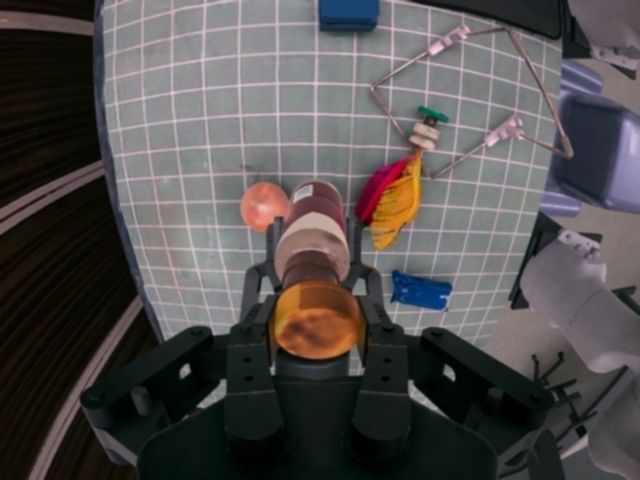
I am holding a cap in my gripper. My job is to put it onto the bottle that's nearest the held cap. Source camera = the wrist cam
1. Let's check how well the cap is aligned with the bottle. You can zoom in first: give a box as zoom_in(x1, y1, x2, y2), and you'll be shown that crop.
zoom_in(230, 150, 420, 340)
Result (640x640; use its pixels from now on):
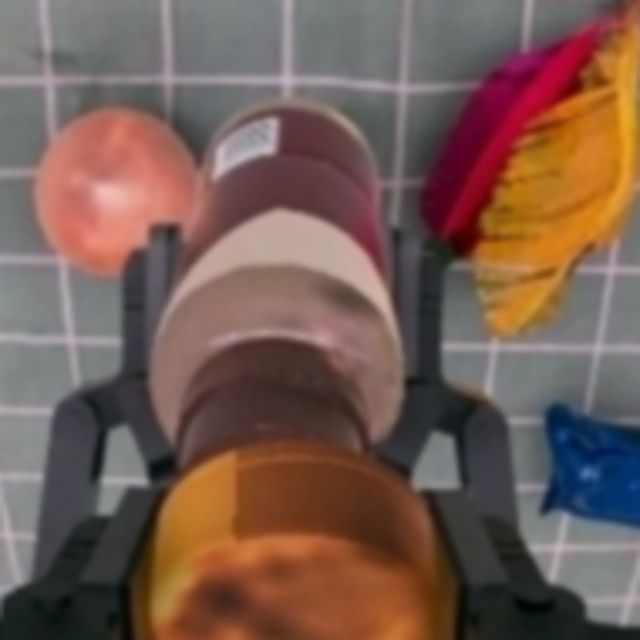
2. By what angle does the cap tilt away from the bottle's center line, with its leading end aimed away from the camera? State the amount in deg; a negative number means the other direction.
-7
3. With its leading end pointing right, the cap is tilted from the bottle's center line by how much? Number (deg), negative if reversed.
-1
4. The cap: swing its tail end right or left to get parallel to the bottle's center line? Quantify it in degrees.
left, 1 degree
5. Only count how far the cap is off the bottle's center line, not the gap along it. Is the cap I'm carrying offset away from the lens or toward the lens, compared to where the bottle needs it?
It's offset toward the lens.
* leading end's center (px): (294, 540)
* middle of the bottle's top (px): (269, 503)
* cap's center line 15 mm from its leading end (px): (295, 622)
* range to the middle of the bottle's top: 18.2 cm
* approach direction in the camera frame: [0.00, -0.46, 0.89]
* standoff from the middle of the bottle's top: 0.0328 m
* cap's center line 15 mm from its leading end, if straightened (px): (294, 614)
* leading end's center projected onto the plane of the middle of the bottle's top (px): (296, 415)
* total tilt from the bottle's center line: 7 degrees
